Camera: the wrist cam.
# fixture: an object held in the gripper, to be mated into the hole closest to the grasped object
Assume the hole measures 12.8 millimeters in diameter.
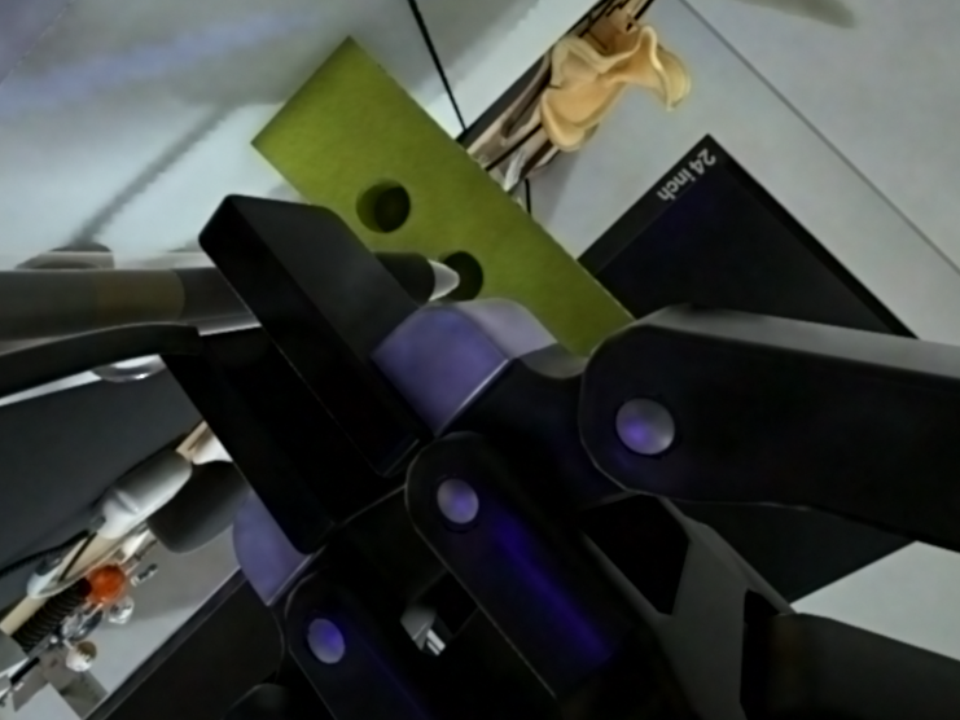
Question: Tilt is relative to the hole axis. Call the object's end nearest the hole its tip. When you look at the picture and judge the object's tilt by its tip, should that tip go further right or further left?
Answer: The tip should go further left.
